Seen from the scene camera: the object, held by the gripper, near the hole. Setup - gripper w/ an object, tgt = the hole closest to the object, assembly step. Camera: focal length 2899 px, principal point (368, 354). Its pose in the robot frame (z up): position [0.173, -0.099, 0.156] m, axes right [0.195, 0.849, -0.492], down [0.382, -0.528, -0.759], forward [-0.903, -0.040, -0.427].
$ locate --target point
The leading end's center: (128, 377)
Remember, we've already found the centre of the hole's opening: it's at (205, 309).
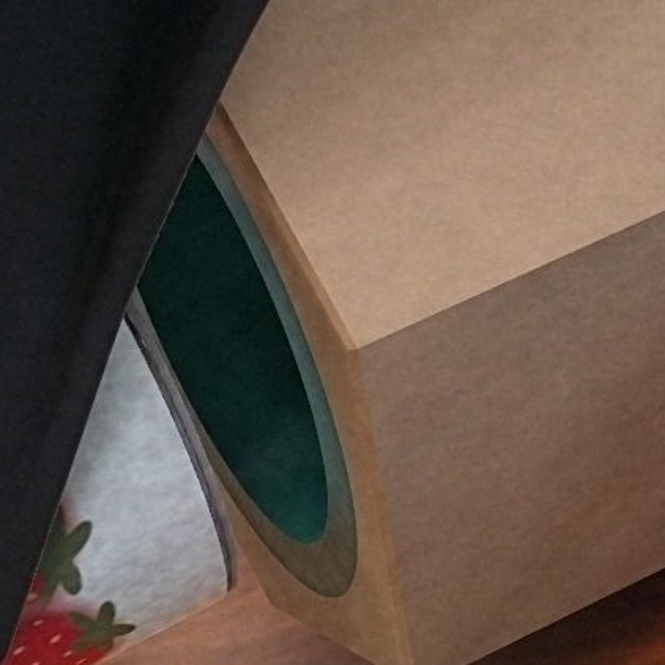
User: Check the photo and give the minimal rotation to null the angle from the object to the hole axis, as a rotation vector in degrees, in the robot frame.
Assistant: [-3, 0, 1]
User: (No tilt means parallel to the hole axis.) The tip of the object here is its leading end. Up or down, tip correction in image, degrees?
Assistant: Down 2°
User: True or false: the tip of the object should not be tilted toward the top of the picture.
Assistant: True
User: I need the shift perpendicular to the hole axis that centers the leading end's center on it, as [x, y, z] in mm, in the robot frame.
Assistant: [-0.3, 0.7, 3.0]
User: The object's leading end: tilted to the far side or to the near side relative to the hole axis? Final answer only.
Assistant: Near side
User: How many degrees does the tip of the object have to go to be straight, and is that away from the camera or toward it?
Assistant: 2°, away from the camera
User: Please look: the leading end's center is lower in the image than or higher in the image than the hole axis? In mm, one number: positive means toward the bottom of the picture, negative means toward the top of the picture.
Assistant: 2.9
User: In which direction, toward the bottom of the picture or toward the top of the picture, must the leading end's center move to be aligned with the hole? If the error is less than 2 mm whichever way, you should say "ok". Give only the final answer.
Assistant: Up
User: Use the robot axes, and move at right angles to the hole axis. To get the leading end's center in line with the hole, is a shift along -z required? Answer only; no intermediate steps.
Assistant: No
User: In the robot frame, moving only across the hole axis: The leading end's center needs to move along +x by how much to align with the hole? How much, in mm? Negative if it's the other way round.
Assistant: -0.3
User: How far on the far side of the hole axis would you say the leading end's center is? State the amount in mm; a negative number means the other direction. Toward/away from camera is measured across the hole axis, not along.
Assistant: 1.0
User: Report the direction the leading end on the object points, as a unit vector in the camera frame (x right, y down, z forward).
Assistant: [0.87, -0.43, 0.23]
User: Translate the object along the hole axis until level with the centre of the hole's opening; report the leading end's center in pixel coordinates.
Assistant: (216, 338)
